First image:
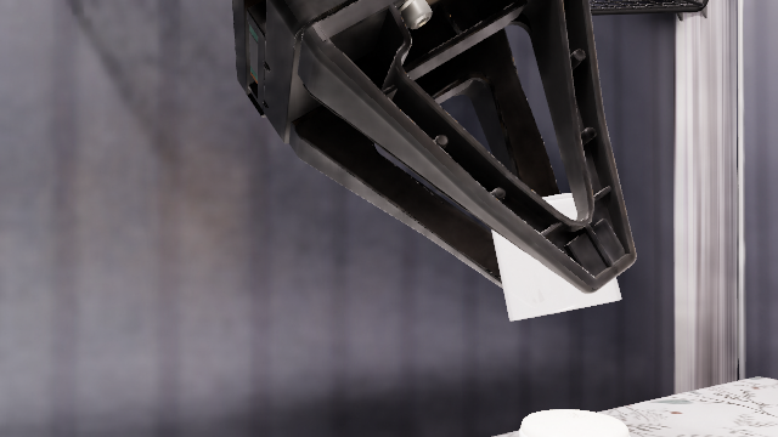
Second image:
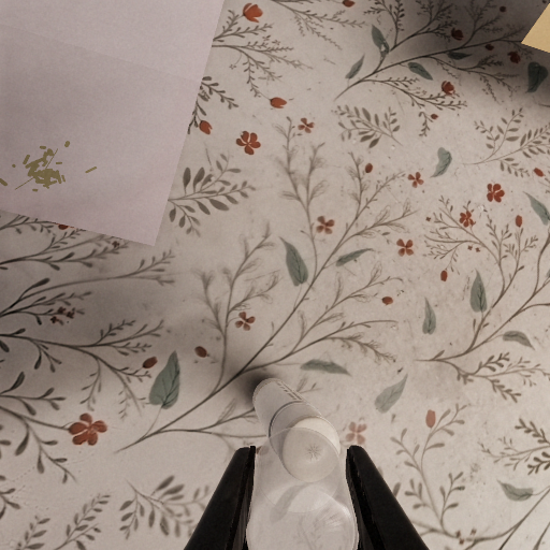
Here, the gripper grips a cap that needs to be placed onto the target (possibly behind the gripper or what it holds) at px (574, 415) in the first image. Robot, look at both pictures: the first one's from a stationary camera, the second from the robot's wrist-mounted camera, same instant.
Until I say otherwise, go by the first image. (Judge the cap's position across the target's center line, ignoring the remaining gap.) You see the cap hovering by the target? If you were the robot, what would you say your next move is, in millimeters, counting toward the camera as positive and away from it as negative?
+10.7 mm
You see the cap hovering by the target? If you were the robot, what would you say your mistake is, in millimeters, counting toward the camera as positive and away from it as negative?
-10.7 mm
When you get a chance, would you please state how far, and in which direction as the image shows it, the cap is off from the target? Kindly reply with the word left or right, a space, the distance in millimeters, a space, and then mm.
left 1.9 mm
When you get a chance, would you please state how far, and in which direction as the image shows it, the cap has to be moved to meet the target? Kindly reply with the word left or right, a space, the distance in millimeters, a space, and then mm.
right 1.9 mm
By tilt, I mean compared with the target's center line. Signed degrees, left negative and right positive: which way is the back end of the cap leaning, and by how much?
-13°
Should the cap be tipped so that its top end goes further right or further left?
right
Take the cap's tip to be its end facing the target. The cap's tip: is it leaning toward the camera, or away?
toward
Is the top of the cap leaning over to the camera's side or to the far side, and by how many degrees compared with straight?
To the far side, 8 degrees.
